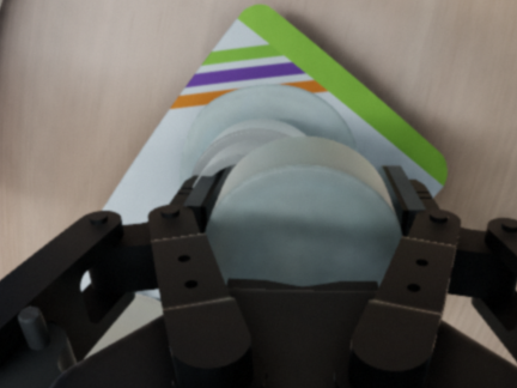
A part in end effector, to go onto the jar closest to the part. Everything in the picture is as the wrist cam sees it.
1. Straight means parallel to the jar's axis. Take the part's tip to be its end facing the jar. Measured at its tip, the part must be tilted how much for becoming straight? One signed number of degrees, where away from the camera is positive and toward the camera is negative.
+5°

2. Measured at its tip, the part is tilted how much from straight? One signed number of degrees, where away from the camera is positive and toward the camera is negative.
-5°

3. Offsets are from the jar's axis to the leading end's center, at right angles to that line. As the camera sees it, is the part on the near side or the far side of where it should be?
the near side

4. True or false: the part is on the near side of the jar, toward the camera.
True

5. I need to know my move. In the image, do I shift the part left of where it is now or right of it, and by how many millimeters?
Left of it, 15.9 mm

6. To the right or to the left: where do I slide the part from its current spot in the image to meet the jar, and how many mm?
To the left, 15.9 mm
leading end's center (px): (304, 219)
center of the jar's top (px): (252, 219)
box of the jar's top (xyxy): [185, 154, 321, 278]
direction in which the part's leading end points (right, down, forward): [-0.01, -0.32, 0.95]
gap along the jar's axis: 5.3 mm
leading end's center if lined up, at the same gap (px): (250, 226)
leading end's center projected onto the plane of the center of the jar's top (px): (304, 212)
